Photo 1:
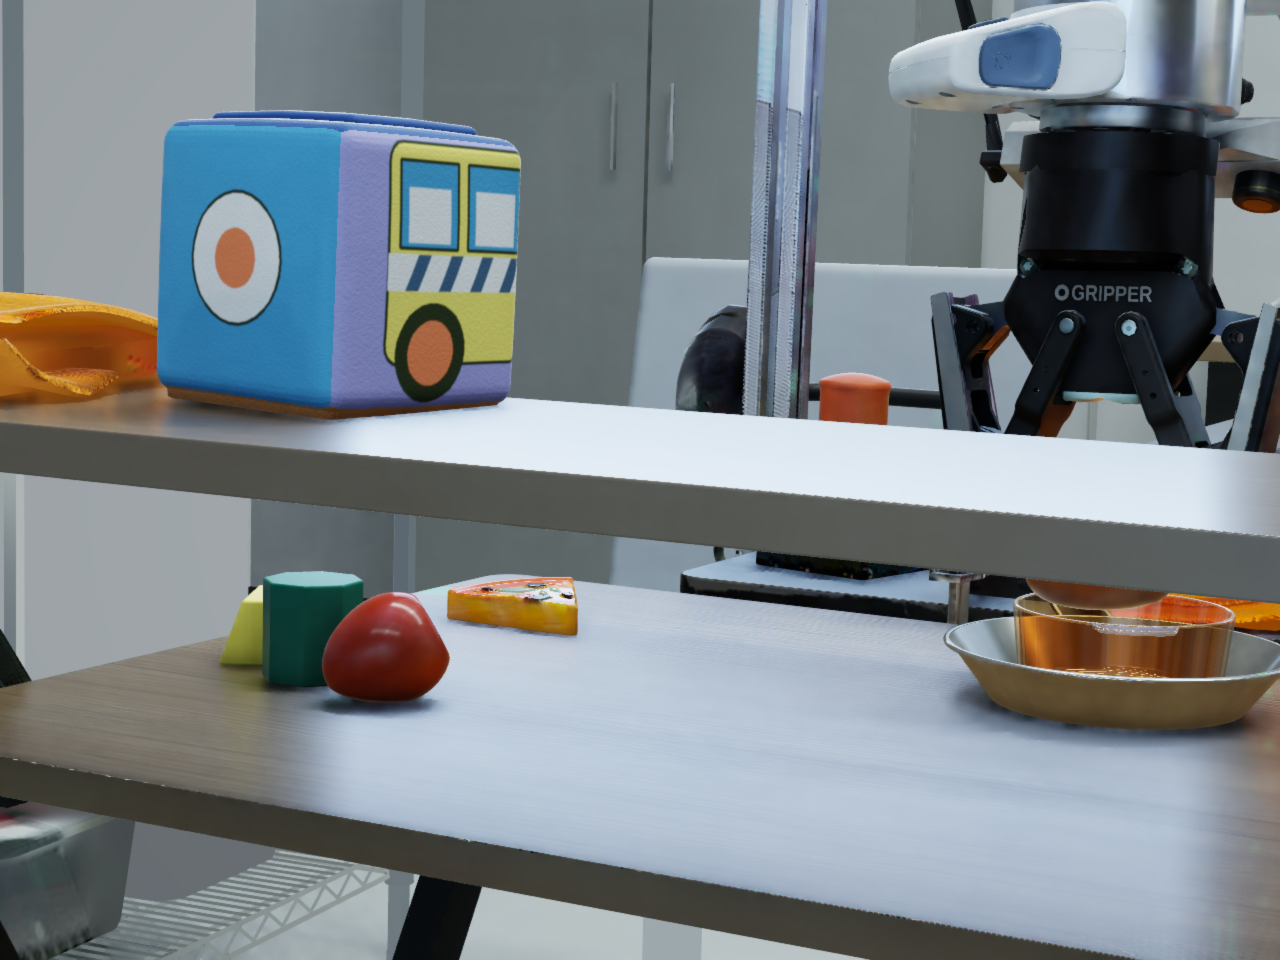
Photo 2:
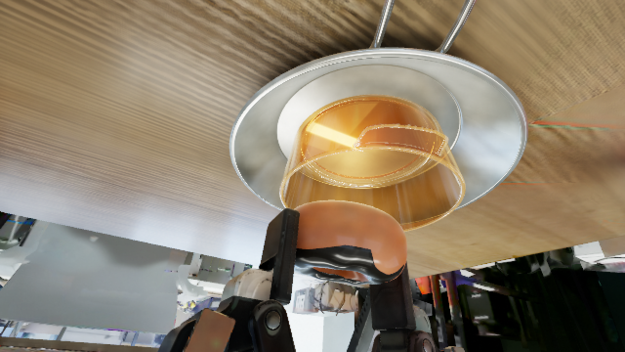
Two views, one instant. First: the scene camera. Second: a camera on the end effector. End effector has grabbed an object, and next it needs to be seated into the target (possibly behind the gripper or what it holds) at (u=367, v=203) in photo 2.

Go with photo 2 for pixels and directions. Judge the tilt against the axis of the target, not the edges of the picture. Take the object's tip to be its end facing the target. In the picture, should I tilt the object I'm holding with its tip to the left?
Yes
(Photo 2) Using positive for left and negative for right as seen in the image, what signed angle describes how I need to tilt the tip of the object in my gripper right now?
4.0°
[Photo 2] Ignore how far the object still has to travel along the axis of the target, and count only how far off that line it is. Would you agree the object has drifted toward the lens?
No
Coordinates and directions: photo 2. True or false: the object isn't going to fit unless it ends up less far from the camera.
True
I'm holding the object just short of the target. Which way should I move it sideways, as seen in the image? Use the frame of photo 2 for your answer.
Right.
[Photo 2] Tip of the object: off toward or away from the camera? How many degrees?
Toward, 6.3°
